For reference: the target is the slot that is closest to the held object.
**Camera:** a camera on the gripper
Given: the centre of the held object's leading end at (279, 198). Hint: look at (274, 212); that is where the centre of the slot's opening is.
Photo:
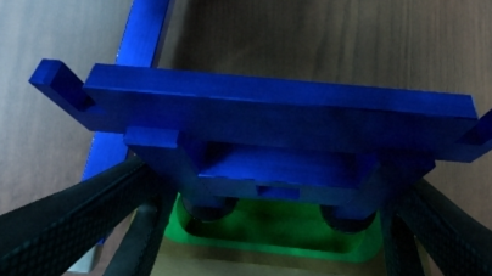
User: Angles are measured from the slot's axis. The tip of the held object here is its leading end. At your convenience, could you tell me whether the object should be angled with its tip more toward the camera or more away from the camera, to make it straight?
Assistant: Toward

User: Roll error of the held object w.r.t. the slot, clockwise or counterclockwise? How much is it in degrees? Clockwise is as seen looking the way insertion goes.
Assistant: 0°

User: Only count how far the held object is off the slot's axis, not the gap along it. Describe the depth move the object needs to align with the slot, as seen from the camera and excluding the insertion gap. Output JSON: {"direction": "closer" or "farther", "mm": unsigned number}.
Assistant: {"direction": "closer", "mm": 2.1}

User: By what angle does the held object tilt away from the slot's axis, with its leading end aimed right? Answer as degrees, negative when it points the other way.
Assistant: 4

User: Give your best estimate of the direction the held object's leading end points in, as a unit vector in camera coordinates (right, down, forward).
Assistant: [-0.05, 0.53, 0.85]

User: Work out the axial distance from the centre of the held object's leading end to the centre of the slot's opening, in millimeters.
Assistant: 9.5

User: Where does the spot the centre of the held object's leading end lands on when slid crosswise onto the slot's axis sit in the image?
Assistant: (278, 203)

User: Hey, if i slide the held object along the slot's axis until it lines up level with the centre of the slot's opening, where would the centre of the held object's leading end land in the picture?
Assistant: (276, 207)

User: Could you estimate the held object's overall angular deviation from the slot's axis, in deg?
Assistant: 13
